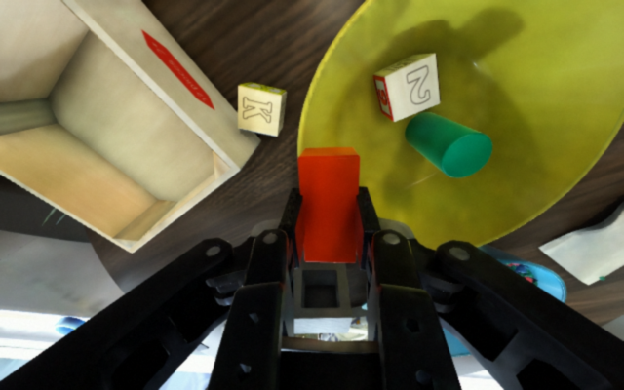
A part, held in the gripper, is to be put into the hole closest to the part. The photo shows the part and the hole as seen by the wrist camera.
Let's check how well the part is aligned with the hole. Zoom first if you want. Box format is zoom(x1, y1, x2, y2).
zoom(230, 70, 510, 350)
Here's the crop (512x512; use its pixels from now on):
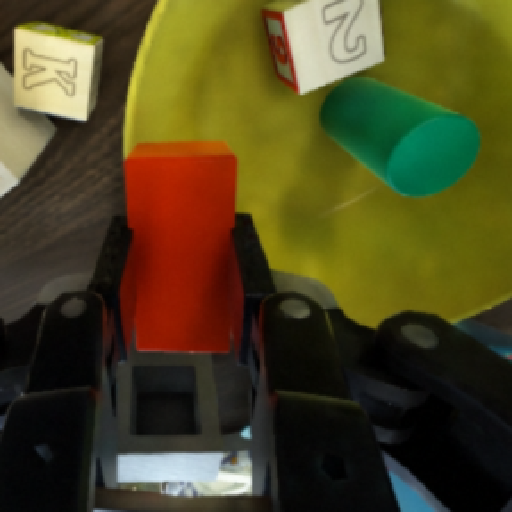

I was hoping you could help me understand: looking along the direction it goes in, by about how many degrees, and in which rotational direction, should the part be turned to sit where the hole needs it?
4° counterclockwise

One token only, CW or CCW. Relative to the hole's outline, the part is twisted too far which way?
CW

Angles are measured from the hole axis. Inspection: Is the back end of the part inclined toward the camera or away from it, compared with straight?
The back end is inclined 23° away from the camera.

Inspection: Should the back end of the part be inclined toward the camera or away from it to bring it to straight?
The back end should be inclined 23° toward the camera.
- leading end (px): (182, 325)
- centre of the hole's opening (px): (164, 397)
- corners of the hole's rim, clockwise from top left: (132, 366), (195, 364), (201, 434), (129, 436)
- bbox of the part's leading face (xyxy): [135, 302, 230, 355]
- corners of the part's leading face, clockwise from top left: (144, 302), (221, 302), (230, 355), (135, 353)
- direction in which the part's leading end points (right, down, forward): [0.04, 0.93, 0.35]
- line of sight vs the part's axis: 55°
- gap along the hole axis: 60.1 mm
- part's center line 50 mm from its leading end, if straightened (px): (184, 216)
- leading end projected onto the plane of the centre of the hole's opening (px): (181, 398)
